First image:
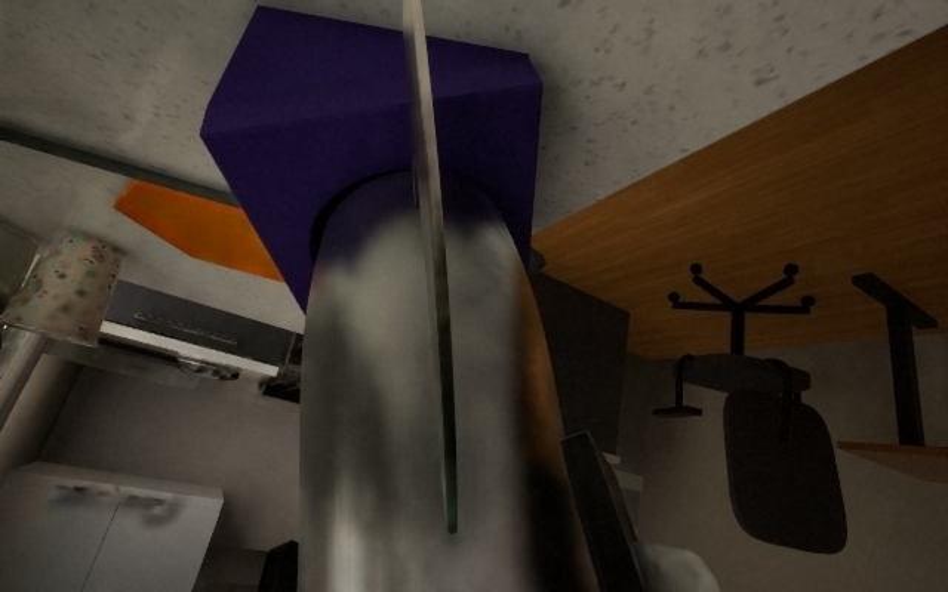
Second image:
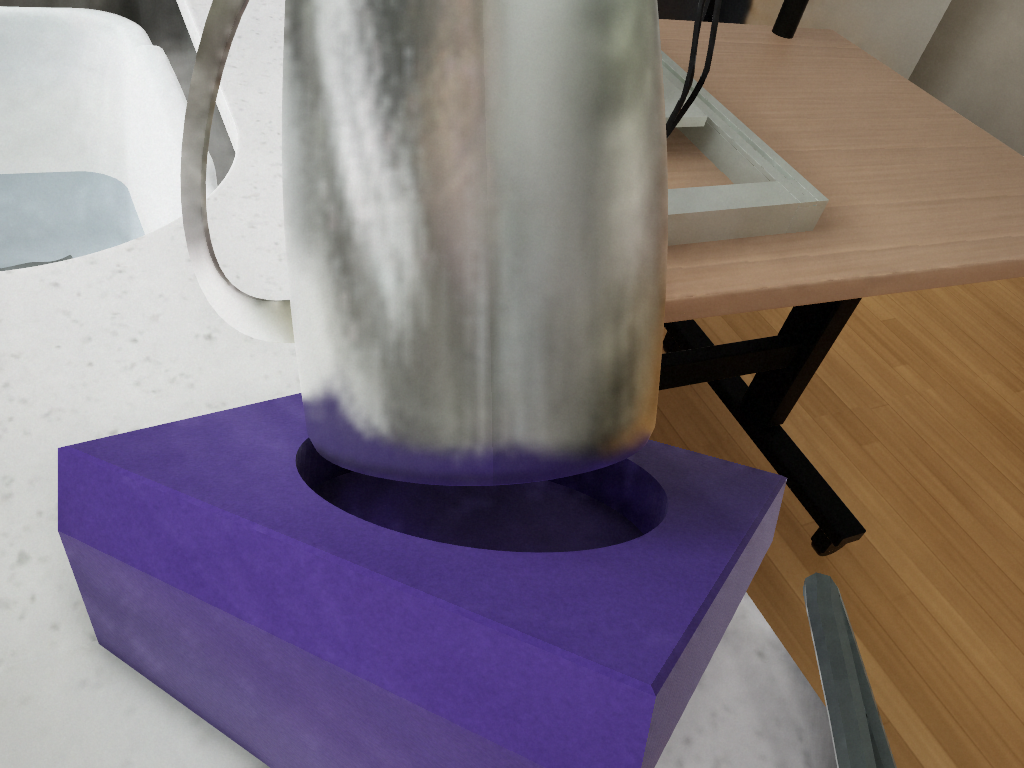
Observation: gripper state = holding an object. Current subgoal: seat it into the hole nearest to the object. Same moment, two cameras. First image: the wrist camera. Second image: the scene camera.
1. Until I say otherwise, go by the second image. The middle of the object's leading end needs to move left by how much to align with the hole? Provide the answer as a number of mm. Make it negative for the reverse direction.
-2
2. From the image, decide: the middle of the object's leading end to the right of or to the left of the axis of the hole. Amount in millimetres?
2 mm left
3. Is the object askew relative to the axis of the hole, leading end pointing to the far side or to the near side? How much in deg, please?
1 degree to the near side
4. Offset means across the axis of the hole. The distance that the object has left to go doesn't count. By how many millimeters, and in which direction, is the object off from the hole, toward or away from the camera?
6 mm away from the camera
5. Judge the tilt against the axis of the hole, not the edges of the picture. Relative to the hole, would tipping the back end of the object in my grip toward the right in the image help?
Yes
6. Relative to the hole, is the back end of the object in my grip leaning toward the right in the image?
No
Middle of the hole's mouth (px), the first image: (407, 247)
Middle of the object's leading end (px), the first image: (418, 250)
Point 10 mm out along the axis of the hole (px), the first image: (410, 263)
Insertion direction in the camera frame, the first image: [-0.21, -0.77, 0.60]
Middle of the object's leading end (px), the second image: (482, 432)
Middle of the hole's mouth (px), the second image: (484, 467)
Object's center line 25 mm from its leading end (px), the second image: (480, 327)
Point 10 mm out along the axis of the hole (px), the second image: (490, 426)
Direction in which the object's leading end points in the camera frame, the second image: [0.01, 0.97, 0.22]
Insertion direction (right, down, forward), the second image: [-0.14, 0.96, 0.23]
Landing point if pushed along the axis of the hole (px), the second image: (479, 458)
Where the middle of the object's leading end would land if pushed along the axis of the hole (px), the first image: (416, 239)
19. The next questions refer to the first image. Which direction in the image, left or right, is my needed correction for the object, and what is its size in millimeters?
Left, 4 mm
